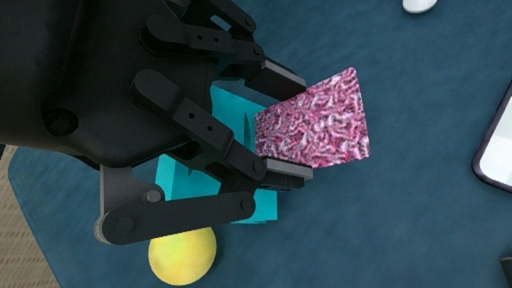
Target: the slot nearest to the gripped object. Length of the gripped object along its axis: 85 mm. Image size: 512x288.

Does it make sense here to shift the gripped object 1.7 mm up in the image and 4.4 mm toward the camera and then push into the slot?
Not yet. Swing the gripped object's tail end 3 degrees up in the image and 5 degrees toward the camera, pivoting on its leading end. Then make that move, and guide it straight in.
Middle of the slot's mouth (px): (247, 147)
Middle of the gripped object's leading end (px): (254, 146)
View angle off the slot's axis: 41 degrees
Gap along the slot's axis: 2.9 mm
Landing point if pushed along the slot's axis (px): (252, 147)
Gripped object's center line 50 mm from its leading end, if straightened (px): (304, 125)
